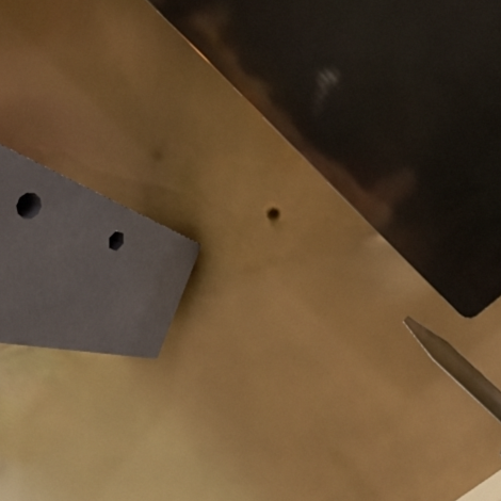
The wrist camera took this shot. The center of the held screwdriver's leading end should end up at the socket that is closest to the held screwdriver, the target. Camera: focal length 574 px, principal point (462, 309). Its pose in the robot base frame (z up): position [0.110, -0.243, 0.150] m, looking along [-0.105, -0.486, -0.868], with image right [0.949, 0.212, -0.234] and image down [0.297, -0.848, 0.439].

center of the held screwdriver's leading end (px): (405, 318)
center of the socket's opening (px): (29, 205)
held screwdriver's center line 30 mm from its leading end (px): (492, 399)
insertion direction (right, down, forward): [-0.95, -0.30, 0.11]
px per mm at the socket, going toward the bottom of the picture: 3.9
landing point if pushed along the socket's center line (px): (53, 206)
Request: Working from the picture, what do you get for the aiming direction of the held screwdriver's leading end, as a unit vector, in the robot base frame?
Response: [-0.91, 0.39, -0.18]
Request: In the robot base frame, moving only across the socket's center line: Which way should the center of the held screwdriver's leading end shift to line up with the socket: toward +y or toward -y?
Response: +y
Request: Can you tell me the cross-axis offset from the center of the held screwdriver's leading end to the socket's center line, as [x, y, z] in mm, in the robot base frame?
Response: [0.0, 2.3, 7.0]
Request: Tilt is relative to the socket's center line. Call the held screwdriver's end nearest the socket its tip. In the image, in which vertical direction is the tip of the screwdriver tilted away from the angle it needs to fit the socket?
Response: Up
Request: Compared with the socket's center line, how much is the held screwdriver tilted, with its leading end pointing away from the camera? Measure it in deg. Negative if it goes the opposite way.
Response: -3.5
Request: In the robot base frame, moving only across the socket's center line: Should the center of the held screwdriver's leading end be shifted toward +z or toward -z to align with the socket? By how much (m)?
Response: +z, 0.0070 m
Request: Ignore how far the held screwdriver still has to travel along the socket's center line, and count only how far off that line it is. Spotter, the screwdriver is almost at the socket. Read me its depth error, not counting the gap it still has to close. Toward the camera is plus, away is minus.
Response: -7.1 mm
